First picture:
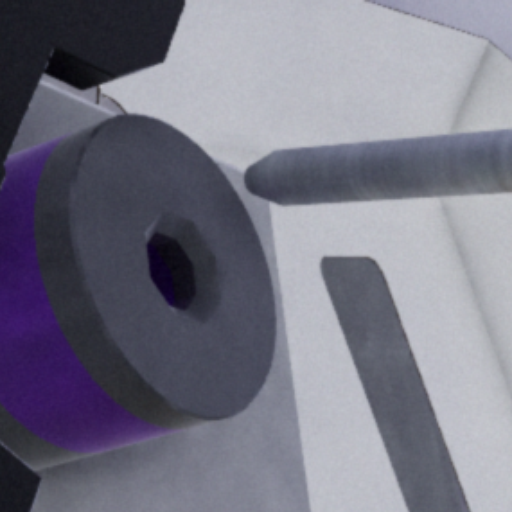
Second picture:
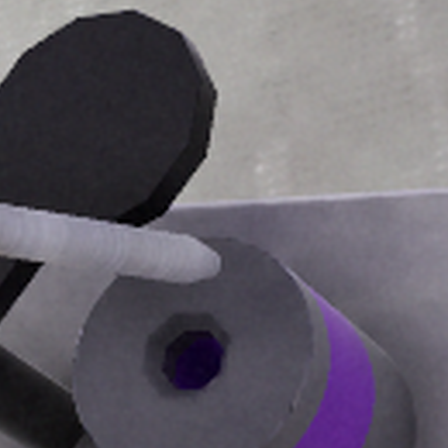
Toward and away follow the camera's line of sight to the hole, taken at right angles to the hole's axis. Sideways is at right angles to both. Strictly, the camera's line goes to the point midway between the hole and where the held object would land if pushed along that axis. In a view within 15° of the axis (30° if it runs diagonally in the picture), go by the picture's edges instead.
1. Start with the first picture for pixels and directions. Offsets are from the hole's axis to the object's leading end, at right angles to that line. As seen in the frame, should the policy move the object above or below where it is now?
Below
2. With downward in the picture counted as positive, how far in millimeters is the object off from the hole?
-5.4 mm
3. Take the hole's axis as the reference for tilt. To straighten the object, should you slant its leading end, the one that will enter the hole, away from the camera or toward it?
toward
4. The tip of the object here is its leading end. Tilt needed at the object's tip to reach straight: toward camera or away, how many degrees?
Toward, 19°
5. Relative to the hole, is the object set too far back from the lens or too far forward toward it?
Too far back from the lens, 7.6 mm.
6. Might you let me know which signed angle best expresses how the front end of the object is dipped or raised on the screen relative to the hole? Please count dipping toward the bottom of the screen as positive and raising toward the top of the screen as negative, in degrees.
-10°
